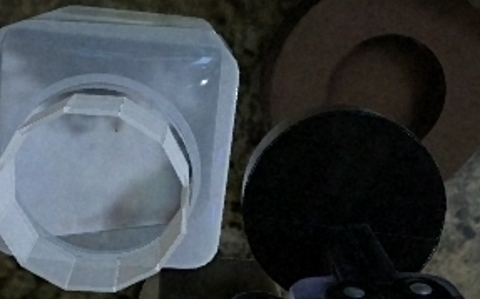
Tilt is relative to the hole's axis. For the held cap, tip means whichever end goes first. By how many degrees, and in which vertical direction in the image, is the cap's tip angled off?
6° down
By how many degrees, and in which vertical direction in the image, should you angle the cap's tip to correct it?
6° up
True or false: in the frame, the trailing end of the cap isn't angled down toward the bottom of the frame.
True
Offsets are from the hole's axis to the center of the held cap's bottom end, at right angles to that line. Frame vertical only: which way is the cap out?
Toward the bottom
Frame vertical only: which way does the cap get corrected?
Toward the top
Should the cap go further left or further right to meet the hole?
right
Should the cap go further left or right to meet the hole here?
right
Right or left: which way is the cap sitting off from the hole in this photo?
left
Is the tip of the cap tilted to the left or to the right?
The tip is tilted to the right.
